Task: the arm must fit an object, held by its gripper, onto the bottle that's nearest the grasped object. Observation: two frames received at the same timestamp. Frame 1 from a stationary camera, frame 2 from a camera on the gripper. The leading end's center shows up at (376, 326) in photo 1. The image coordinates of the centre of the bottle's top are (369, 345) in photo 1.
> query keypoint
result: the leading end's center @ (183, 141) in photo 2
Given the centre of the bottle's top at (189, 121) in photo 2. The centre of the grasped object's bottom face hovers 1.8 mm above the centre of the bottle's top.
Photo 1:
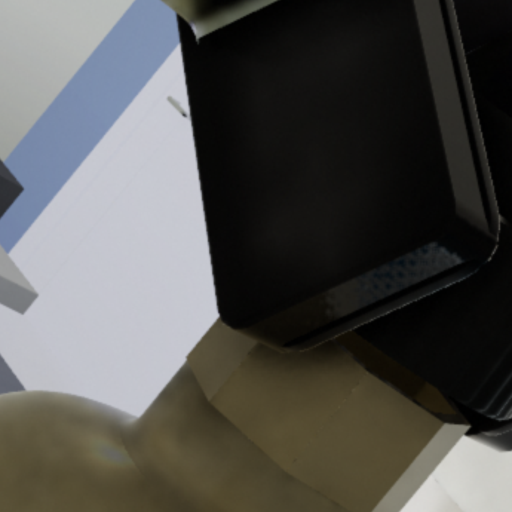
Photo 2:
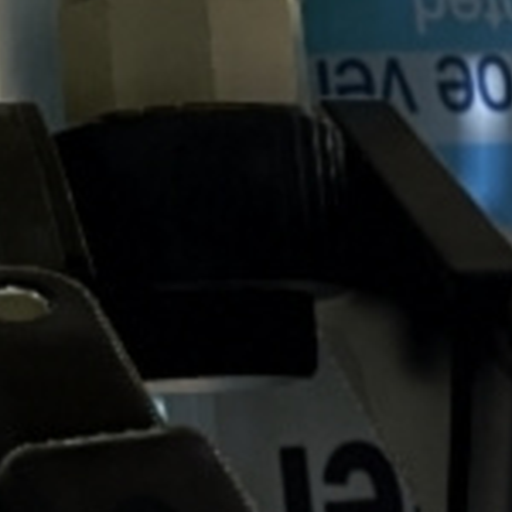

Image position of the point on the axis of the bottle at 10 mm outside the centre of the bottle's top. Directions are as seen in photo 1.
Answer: (444, 253)
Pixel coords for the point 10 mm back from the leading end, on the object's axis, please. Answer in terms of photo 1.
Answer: (447, 230)
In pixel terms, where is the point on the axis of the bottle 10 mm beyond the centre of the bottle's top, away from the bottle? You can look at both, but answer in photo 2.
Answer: (200, 236)
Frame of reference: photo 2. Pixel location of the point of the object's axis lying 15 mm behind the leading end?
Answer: (199, 316)
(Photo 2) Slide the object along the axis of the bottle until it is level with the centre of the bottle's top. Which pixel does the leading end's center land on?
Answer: (181, 121)
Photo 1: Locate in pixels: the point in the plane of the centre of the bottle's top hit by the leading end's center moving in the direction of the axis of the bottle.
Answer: (363, 342)
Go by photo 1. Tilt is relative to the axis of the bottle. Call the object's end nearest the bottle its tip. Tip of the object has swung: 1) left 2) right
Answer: 2
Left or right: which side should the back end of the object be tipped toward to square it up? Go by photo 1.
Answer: Right
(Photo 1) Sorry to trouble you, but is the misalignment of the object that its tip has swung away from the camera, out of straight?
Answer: No
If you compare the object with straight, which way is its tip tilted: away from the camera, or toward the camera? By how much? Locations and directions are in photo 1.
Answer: Toward the camera, 2 degrees
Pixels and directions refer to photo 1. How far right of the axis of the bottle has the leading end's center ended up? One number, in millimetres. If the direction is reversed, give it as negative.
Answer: -0.5
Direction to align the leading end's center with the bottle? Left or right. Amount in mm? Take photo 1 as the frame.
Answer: 0.5 mm right
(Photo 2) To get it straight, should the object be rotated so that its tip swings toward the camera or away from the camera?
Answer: Toward the camera
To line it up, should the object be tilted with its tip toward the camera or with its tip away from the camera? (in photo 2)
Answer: Tilt it 3° with its tip toward the camera.
